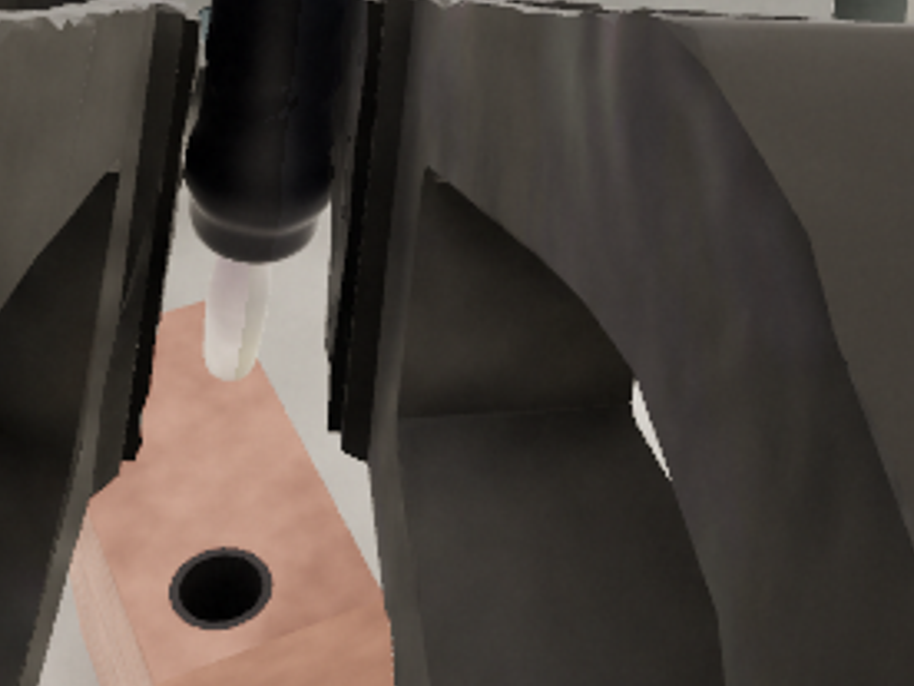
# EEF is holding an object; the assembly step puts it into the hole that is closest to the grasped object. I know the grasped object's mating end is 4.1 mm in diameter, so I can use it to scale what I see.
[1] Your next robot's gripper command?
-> Tilt the object's top 8° left and 10° to the far side, pivoting on its leading end. Shift the object 2.5 mm left. Then slide it straight in.
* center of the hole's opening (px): (220, 587)
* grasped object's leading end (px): (229, 366)
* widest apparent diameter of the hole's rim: 85 px
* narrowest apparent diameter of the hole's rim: 66 px
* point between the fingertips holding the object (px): (265, 76)
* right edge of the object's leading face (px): (256, 364)
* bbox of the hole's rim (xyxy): [178, 554, 263, 622]
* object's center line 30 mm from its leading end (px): (263, 34)
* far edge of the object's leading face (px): (227, 345)
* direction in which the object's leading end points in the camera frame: [-0.15, 0.76, 0.64]
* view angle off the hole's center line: 42°
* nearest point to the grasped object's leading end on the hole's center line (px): (191, 370)
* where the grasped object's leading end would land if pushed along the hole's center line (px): (255, 583)
